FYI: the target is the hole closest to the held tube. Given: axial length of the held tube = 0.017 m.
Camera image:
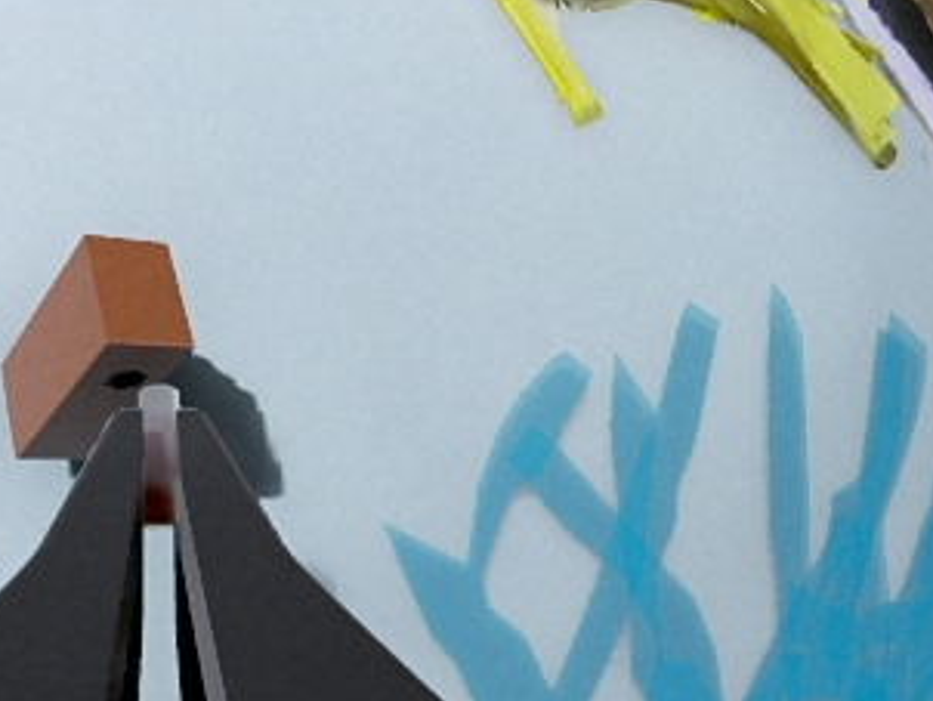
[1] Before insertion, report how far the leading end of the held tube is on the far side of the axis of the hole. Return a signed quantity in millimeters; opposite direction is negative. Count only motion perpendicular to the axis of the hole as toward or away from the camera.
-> -4.7
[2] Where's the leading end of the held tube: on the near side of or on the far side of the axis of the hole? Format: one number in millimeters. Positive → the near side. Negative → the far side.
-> 4.7
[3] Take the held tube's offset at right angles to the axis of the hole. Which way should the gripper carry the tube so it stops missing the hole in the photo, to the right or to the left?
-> It should carry it to the left.
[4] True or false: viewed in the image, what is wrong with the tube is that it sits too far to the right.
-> True
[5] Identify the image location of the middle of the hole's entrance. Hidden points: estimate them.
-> [125, 380]
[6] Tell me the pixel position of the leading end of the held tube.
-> [158, 392]
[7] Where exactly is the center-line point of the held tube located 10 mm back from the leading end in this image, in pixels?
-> [159, 468]
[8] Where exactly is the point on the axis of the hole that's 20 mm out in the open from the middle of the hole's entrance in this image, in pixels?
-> [159, 525]
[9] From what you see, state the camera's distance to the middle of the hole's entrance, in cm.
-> 12.3 cm
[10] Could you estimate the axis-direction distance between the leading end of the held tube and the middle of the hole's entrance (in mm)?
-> 4.9
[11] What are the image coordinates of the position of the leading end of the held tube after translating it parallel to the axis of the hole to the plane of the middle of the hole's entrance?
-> [150, 357]
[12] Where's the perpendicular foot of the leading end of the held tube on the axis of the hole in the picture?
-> [133, 414]
